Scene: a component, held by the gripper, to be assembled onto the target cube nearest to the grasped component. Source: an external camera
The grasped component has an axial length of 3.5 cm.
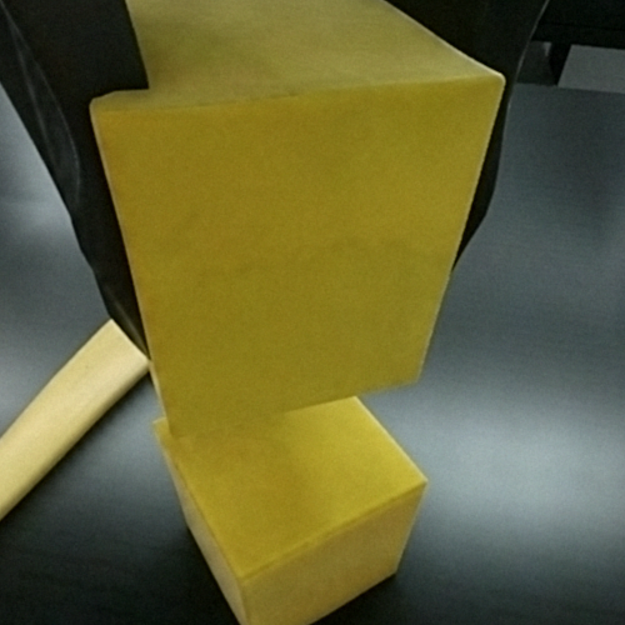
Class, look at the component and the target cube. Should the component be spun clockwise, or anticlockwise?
anticlockwise
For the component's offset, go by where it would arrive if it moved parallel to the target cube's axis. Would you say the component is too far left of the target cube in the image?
Yes
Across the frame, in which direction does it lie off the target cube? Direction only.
left
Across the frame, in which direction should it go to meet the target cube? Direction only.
right
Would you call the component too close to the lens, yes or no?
No
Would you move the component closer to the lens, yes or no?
Yes
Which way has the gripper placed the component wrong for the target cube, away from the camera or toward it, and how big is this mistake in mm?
Away from the camera, 7.8 mm.
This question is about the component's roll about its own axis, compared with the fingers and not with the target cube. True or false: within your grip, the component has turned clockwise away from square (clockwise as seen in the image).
True
